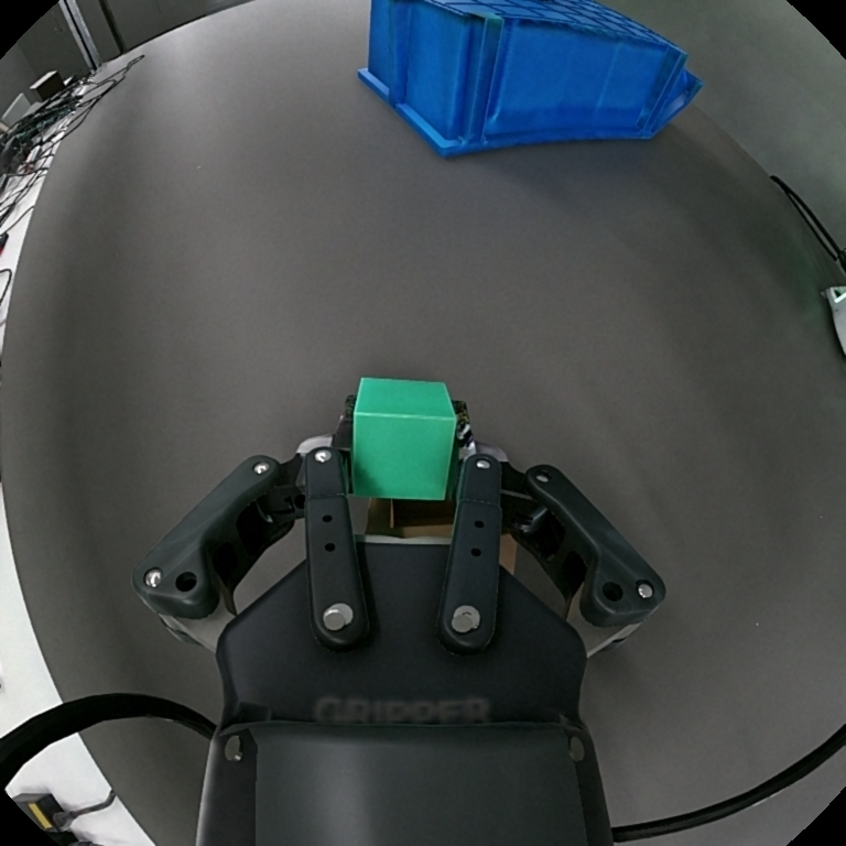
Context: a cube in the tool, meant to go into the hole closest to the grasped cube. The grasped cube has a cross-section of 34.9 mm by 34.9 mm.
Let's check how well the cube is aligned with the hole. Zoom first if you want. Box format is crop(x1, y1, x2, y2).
crop(240, 330, 480, 570)
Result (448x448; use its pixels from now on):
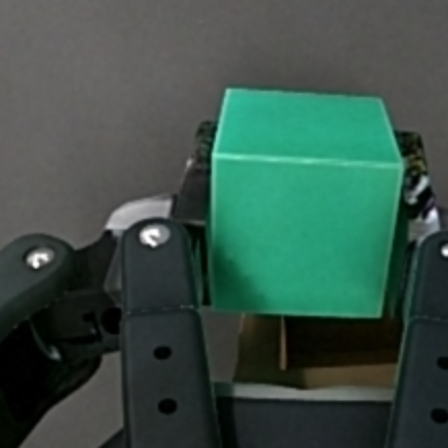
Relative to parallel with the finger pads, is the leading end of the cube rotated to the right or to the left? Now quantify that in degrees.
3° left
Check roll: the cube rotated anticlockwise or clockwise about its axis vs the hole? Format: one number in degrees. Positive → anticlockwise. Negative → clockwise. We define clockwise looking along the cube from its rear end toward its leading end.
1
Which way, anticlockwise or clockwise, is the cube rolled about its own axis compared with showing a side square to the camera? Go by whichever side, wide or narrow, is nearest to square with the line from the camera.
Anticlockwise
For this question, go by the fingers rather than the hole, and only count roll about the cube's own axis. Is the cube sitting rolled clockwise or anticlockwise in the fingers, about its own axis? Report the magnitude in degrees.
2° anticlockwise
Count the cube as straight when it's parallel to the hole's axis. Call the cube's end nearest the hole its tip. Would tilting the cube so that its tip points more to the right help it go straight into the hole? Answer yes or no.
yes
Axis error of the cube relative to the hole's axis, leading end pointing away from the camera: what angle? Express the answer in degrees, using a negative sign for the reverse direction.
11
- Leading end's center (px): (295, 268)
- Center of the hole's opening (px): (358, 326)
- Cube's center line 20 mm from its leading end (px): (301, 188)
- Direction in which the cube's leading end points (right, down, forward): [-0.10, 0.89, 0.44]
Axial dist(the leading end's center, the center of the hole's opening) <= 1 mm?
No
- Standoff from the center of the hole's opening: 14.9 mm
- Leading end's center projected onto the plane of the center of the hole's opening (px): (298, 327)
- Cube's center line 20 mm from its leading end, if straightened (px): (290, 181)
